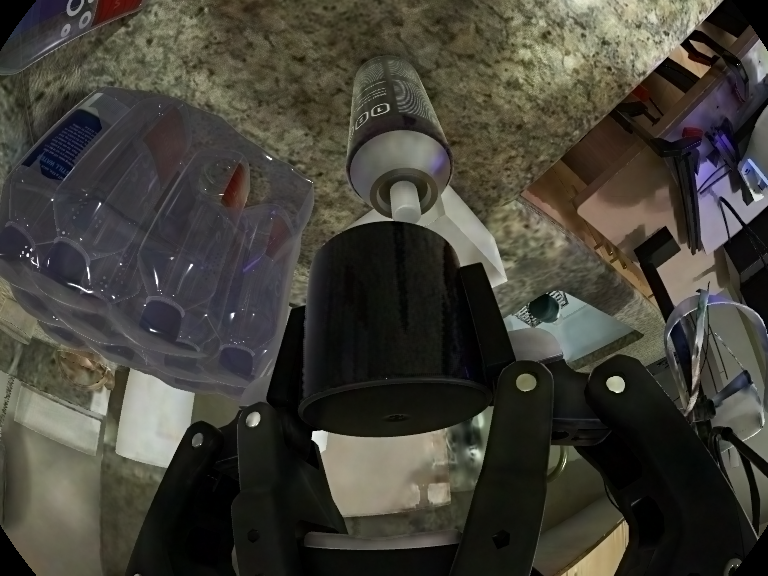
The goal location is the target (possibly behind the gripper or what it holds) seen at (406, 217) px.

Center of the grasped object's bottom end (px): (385, 280)
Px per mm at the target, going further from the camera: 1.8
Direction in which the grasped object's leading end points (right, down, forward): [-0.06, -0.77, 0.64]
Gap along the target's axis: 30.6 mm
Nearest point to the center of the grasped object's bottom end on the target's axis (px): (414, 279)
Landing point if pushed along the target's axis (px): (382, 218)
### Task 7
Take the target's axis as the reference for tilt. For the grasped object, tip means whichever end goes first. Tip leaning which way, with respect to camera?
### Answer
Away from the camera.
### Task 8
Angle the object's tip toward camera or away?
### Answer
toward
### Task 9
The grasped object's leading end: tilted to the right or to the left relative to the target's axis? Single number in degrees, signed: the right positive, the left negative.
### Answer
-2
